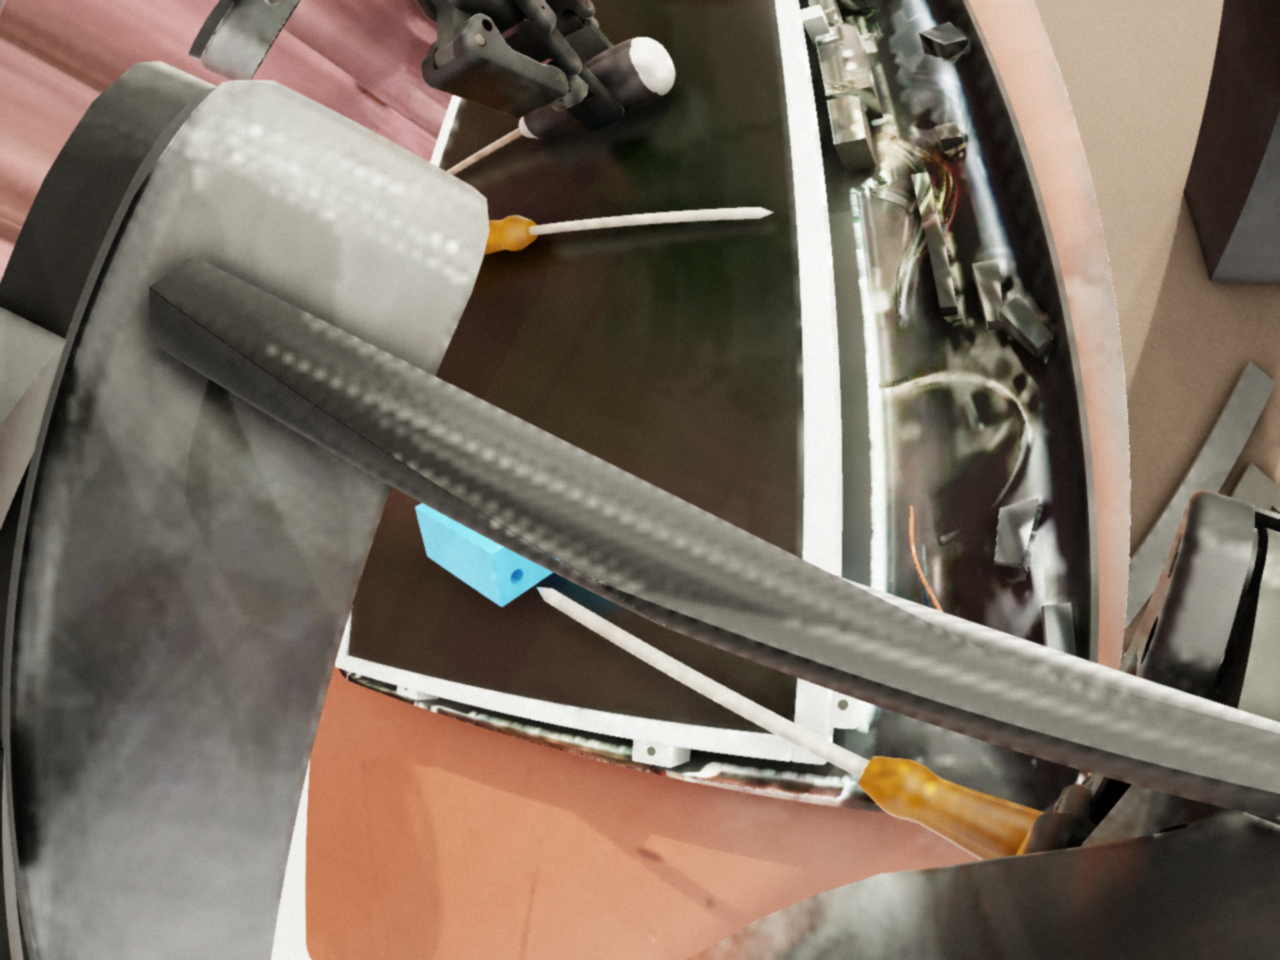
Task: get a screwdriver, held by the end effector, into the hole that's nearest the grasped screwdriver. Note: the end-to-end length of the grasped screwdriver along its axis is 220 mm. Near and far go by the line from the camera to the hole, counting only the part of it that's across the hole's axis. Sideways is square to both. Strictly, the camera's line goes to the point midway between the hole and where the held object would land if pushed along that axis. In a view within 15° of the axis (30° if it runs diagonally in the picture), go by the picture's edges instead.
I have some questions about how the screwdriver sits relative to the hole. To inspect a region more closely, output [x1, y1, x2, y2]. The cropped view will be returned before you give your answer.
[480, 530, 590, 640]
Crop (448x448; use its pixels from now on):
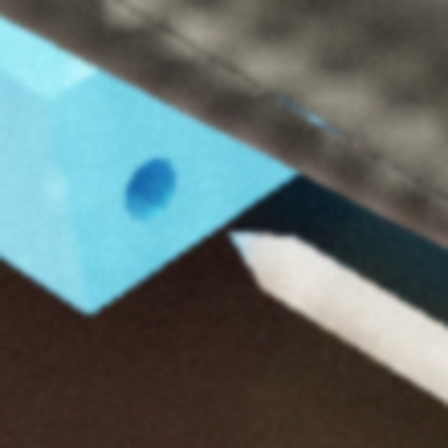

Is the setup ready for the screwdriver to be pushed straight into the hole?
Yes. It's lined up and straight, so guide it straight in.

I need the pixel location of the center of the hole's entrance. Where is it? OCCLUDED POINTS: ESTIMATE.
(150, 189)

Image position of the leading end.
(228, 232)

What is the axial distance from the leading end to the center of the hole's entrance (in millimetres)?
10 mm

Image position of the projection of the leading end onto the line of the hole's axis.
(228, 236)

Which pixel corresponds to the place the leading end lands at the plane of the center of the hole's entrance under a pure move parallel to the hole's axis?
(150, 185)
